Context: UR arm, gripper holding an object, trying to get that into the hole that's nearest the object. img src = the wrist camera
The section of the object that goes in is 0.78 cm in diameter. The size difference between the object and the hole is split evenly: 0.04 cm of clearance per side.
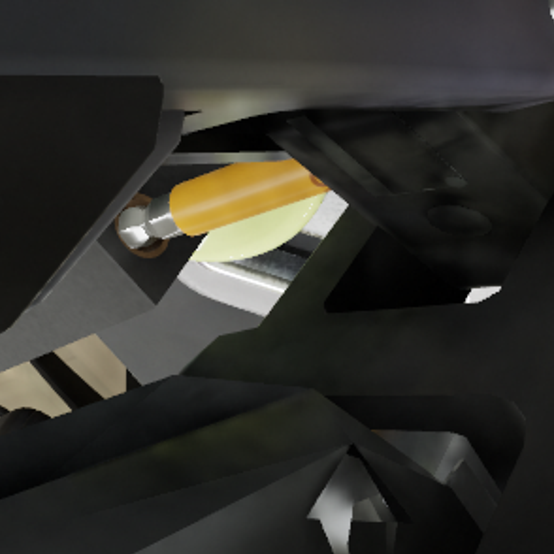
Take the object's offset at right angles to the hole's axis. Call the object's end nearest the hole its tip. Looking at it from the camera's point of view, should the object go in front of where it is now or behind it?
behind
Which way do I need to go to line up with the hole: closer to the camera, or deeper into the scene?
Deeper into the scene.
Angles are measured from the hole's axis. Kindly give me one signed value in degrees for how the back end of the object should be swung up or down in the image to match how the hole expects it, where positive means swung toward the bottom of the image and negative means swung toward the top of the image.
-6°
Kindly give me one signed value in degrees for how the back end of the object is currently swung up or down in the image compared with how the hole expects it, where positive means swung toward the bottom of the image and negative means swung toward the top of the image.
+6°
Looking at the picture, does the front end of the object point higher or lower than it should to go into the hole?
higher
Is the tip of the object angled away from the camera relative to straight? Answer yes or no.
no
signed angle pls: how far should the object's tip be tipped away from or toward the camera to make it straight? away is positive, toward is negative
+9°
